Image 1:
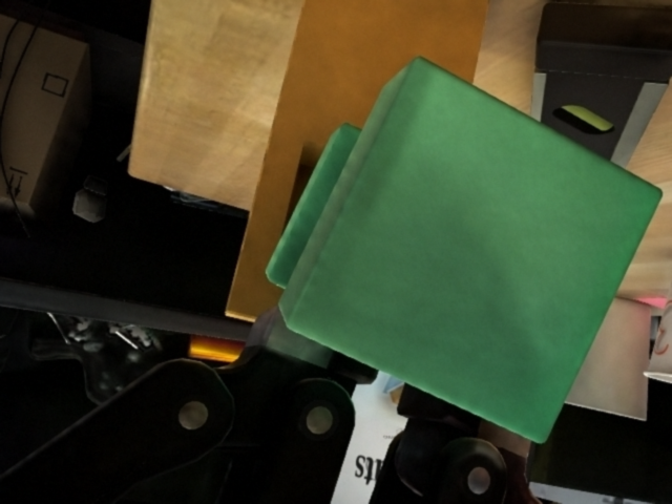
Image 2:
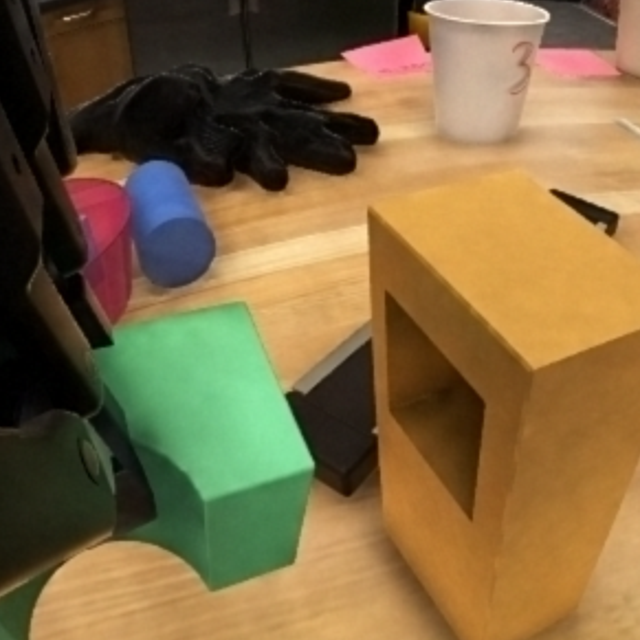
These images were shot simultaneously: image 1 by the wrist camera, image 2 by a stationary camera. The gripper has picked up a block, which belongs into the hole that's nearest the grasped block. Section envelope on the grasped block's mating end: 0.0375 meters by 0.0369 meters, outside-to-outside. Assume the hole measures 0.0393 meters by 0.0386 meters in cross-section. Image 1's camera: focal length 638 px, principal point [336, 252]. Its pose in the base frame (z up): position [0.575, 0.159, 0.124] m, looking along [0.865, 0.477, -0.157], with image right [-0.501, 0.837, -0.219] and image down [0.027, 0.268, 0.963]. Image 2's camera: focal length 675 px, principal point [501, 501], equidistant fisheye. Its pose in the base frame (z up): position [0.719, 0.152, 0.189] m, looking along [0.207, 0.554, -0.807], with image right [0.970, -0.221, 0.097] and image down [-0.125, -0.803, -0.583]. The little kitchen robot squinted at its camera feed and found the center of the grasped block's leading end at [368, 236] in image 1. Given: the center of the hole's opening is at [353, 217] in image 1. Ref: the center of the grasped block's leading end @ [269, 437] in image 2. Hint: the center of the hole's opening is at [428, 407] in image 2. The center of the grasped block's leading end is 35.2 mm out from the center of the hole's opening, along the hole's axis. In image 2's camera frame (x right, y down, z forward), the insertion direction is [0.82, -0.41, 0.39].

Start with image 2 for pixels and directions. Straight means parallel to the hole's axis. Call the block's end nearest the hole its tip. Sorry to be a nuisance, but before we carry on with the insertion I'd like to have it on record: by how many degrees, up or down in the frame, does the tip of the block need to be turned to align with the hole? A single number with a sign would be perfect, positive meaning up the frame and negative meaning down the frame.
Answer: +8°
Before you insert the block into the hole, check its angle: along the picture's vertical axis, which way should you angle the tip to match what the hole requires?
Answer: Up
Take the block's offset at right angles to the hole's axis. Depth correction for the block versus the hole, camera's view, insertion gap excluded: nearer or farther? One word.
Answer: farther
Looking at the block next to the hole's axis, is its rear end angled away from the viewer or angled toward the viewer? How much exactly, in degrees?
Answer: 7° toward
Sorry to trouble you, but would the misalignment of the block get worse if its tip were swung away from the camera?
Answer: Yes
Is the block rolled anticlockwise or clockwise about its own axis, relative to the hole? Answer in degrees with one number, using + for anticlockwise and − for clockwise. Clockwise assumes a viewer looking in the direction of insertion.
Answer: -12
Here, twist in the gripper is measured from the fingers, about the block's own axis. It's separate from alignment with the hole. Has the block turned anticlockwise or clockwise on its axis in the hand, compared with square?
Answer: clockwise
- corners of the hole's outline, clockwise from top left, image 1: [304, 139], [429, 173], [403, 296], [274, 264]
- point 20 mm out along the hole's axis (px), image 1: [368, 204]
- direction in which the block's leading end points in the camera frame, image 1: [-0.15, -0.06, 0.99]
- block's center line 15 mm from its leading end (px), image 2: [193, 458]
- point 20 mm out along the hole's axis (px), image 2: [345, 442]
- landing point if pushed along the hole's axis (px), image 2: [431, 371]
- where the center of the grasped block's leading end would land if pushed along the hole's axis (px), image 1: [342, 254]
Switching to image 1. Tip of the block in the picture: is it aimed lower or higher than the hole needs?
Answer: higher
